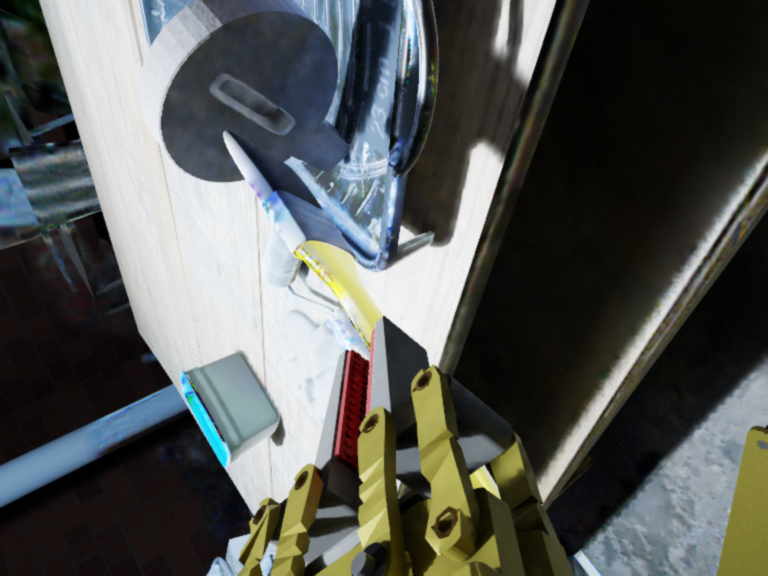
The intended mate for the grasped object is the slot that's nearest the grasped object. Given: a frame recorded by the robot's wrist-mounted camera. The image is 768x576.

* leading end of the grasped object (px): [257, 151]
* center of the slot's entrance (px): [256, 107]
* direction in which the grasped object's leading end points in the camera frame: [-0.53, -0.77, 0.35]

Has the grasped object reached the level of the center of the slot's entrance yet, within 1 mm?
no
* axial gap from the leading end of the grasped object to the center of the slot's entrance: 0.0148 m
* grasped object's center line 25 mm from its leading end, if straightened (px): [284, 185]
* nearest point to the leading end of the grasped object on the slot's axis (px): [272, 127]

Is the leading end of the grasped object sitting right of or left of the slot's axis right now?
left

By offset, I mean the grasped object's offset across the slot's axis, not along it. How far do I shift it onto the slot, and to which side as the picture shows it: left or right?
12.6 mm to the right

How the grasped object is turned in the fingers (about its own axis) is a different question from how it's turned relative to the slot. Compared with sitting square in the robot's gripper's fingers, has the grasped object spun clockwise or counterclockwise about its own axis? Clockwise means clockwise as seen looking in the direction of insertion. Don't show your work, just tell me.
clockwise

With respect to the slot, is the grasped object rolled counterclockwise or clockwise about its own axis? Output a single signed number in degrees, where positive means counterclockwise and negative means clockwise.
-2

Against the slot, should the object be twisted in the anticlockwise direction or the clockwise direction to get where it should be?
anticlockwise

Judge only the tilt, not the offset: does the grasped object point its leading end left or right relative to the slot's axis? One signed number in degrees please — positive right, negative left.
4

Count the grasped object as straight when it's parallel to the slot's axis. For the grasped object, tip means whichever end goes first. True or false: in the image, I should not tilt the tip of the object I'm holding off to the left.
False

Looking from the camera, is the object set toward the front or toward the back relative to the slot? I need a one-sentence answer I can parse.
It is set toward the back.

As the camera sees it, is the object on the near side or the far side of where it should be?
the far side
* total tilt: 4°
